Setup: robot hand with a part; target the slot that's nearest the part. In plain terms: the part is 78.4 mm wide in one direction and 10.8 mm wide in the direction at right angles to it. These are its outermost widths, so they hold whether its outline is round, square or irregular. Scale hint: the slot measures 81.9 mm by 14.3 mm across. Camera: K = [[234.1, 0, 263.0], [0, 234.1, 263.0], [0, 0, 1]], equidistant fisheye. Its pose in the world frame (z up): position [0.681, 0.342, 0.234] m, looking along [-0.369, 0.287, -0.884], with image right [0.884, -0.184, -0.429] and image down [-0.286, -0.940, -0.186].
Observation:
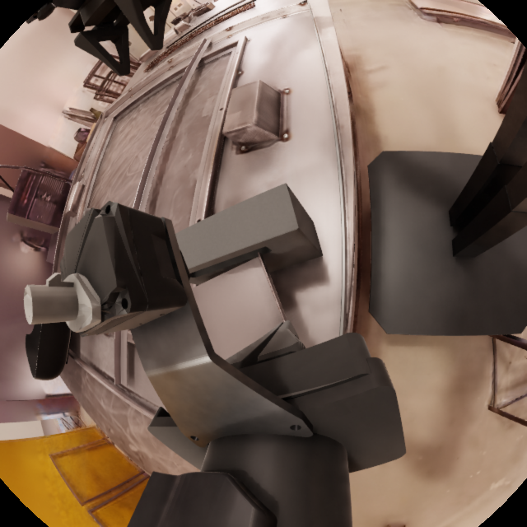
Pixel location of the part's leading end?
[219, 273]
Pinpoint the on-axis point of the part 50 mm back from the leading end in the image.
[239, 330]
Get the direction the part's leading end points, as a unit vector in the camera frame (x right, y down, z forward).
[-0.34, -0.90, 0.26]
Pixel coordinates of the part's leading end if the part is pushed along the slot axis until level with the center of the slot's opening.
[219, 266]
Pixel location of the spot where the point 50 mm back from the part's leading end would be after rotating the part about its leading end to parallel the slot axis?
[229, 333]
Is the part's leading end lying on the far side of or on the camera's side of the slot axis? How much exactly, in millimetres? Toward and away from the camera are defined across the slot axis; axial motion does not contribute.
Unclear from this view: somewhere between 0.0 mm and 12.0 mm to the far side. A closer look or another angle would help.
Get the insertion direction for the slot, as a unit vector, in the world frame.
[0.00, 1.00, 0.00]
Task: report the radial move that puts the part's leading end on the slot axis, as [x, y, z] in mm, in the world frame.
[6.6, 0.0, 0.3]
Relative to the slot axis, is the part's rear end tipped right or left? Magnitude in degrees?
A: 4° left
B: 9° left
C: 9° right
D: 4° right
C
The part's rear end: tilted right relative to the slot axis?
yes
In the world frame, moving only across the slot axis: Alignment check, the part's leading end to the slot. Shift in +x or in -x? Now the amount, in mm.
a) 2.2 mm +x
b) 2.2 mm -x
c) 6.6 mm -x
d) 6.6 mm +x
d
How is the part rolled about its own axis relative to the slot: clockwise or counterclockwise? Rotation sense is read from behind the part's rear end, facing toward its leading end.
clockwise
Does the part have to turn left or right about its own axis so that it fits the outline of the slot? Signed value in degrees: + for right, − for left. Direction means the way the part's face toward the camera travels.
-4
